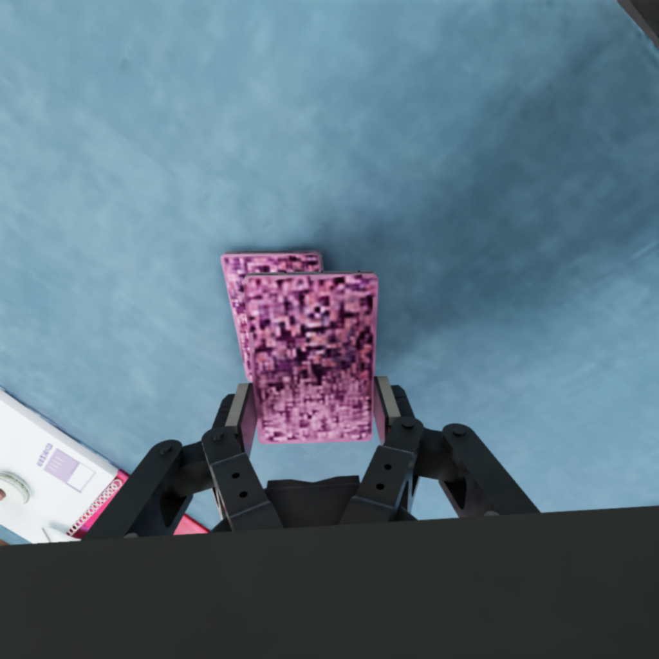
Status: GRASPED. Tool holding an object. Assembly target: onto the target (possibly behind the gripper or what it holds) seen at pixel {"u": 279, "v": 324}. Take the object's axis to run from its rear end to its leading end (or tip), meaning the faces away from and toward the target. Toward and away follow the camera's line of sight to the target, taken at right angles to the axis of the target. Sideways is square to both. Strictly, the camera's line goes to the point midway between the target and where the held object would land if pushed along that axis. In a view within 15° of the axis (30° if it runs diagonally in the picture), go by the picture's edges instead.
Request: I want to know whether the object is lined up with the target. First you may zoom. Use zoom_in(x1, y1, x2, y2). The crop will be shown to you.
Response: zoom_in(160, 190, 500, 530)
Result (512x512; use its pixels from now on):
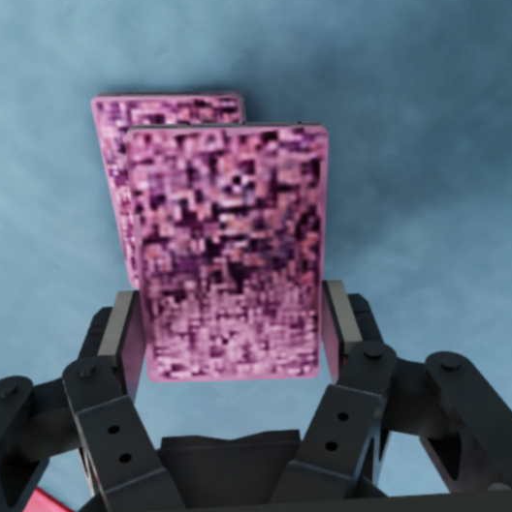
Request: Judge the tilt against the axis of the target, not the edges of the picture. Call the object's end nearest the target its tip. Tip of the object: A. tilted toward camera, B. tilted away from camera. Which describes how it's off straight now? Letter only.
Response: B
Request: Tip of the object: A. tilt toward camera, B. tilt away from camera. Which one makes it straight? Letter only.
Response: A
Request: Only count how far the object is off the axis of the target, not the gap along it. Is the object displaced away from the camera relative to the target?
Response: No
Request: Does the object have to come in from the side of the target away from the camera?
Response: No
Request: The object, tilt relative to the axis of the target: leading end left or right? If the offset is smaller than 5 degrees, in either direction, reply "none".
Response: left
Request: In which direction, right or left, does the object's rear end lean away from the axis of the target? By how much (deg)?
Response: right, 9 degrees
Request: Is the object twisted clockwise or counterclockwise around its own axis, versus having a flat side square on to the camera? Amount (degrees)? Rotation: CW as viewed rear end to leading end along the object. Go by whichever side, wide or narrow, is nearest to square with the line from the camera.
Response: counterclockwise, 2 degrees
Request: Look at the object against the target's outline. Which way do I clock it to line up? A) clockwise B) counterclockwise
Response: B
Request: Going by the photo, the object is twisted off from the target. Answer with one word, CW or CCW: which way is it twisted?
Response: CW
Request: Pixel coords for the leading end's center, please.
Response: [230, 257]
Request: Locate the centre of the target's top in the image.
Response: [179, 203]
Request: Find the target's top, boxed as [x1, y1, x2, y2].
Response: [88, 95, 259, 297]
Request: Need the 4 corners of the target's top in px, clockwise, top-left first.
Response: [88, 96], [240, 95], [259, 297], [130, 288]
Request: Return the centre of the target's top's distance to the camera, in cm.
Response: 24.8 cm
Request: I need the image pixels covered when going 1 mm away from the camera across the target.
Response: 2.0
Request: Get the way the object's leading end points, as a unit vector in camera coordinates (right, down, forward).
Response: [-0.03, -0.39, 0.92]
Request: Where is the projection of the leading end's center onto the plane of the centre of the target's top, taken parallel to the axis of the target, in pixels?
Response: [258, 194]
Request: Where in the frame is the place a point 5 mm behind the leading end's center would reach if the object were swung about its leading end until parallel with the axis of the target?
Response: [227, 265]
